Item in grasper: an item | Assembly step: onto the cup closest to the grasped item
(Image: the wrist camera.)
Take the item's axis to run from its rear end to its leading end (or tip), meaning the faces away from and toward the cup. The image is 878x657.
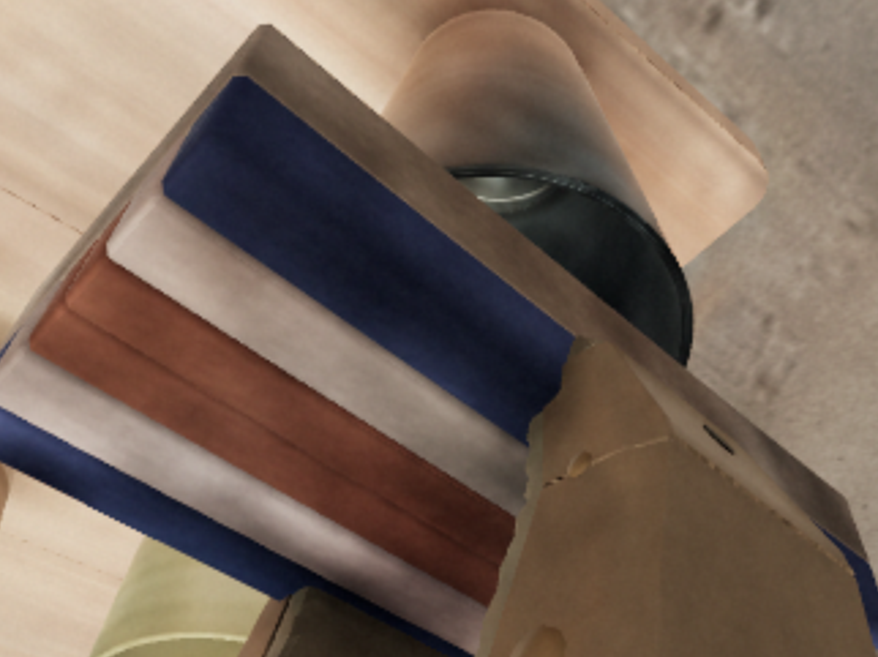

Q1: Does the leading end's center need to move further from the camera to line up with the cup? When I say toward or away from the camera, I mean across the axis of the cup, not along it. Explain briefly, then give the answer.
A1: Leading end at (484, 404), cup at (493, 347)
Gap along the axis ≈ 21.0 mm
Pushed straight on, it lands at (485, 322)
Its miss has a component of 24.5 px nearer to the camera
Scale that way ≈ 4.17 px/mm
Offset = 24.5 / 4.17 = 5.9 mm
=> yes
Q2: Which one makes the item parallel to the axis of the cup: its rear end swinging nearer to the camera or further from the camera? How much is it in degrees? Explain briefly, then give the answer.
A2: If it were straight, the item would be seen about 44° from end-on
It's seen about 43° from end-on
Its rear end leans 44 - 43 = 1° nearer to the camera, so its leading end points further from the camera
=> further, 1°
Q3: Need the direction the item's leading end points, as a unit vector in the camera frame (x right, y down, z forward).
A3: [-0.03, -0.62, 0.78]
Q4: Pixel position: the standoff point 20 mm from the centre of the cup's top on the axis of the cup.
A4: (494, 424)
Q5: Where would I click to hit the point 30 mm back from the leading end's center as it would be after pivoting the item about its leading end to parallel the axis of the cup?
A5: (484, 554)
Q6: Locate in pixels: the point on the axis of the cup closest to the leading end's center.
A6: (494, 429)
